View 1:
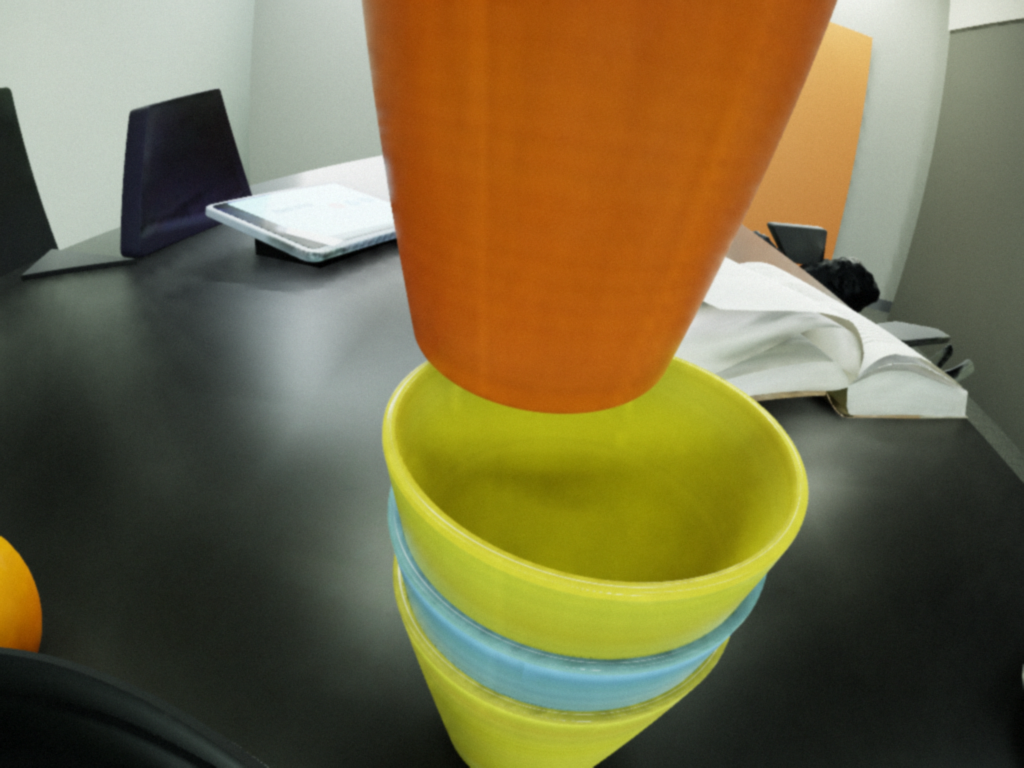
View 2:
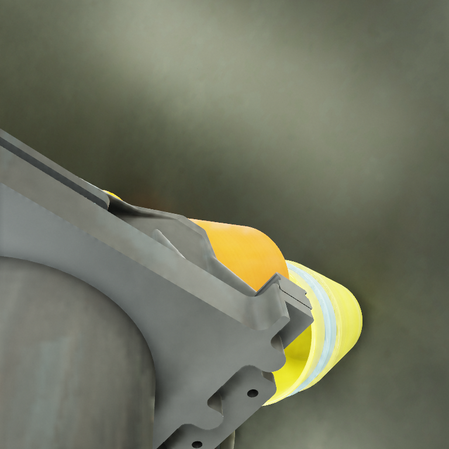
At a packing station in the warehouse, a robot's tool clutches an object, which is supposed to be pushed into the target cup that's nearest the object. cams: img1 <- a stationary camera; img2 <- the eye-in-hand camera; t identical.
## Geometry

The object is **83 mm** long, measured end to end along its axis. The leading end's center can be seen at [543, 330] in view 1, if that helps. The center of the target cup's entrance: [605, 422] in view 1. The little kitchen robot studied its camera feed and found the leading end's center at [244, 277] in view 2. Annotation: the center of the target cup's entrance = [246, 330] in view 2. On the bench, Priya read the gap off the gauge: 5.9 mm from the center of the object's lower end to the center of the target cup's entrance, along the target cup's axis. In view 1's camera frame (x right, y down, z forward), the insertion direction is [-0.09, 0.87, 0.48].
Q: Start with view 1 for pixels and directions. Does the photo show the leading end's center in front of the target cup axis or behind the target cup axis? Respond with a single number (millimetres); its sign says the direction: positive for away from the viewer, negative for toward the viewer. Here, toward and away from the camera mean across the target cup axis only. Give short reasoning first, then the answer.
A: View 1: leading end at [543, 330], target cup at [605, 422]
View 2: leading end at [244, 277], target cup at [246, 330]
Let g be the gap along the axis, d the offset away from view 1's camera, and s the offset to the right in view 1
s ≈ -14.9 mm
In view 1 it looks 16.4 mm out along the axis: 0.85 g + 0.52 d + 0.05 s = 16.4
In view 2 it looks -3.0 mm out along the axis: 0.48 g - 0.64 d - 0.6 s = -3.0
Solving: g = 6.0 mm, d = 23.2 mm
Answer: 23.2
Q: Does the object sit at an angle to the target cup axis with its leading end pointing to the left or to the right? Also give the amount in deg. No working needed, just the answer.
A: left, 2°
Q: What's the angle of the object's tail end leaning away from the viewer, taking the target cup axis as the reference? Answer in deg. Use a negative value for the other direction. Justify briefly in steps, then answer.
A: If it were straight, the object would be seen about 67° from end-on
It's seen about 57° from end-on
Its tail end leans 67 - 57 = 10° toward the viewer, so its leading end points away from the viewer
Answer: -10
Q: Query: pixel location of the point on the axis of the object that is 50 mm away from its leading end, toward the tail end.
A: [577, 94]
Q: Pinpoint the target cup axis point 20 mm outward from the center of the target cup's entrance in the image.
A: [626, 319]
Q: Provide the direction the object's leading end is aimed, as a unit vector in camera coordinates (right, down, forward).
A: [-0.09, 0.77, 0.64]
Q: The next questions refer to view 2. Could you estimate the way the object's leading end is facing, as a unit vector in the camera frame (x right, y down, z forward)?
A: [0.58, -0.07, 0.81]
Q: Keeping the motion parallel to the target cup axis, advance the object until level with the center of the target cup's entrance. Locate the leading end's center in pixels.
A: [249, 278]
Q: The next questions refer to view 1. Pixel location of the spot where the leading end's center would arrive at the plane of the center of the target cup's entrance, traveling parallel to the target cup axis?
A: [539, 355]
